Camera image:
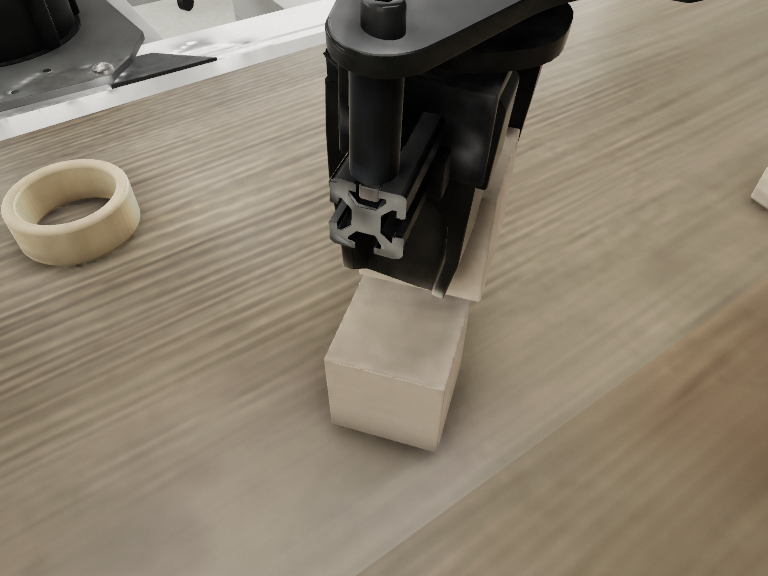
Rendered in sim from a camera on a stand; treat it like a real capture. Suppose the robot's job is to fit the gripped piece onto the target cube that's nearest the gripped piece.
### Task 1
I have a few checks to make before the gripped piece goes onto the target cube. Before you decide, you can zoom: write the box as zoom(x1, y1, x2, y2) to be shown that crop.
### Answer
zoom(260, 140, 580, 460)
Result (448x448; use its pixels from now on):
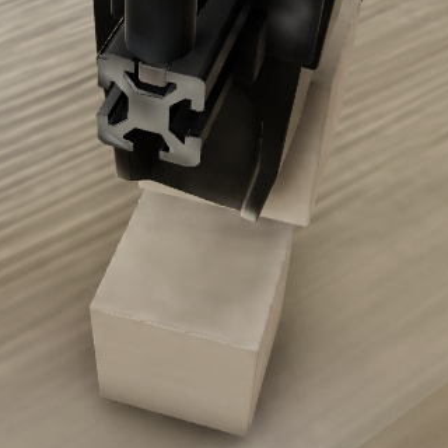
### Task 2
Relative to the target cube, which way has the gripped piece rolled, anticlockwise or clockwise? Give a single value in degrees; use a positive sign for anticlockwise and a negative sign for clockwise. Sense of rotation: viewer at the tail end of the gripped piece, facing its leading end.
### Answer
-0.9
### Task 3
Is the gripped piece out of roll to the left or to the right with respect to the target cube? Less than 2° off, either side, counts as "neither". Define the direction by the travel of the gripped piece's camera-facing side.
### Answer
neither
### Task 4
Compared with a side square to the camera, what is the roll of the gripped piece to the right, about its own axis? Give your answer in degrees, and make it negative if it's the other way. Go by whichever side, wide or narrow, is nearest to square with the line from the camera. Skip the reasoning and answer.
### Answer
-11.8
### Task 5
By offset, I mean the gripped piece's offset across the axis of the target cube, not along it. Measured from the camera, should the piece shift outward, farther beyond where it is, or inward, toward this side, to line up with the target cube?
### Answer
Inward
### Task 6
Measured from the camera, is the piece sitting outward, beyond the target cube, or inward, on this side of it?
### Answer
Outward
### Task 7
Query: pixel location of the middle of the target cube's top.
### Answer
(196, 262)
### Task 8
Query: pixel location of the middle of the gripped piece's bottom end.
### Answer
(243, 151)
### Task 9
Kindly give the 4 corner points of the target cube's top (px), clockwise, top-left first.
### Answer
(144, 187), (296, 221), (259, 351), (87, 307)
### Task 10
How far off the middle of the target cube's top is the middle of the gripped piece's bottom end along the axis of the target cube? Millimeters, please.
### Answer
11.5 mm
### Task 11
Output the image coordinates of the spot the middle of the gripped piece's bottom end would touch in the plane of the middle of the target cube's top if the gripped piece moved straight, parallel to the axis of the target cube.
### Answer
(239, 197)
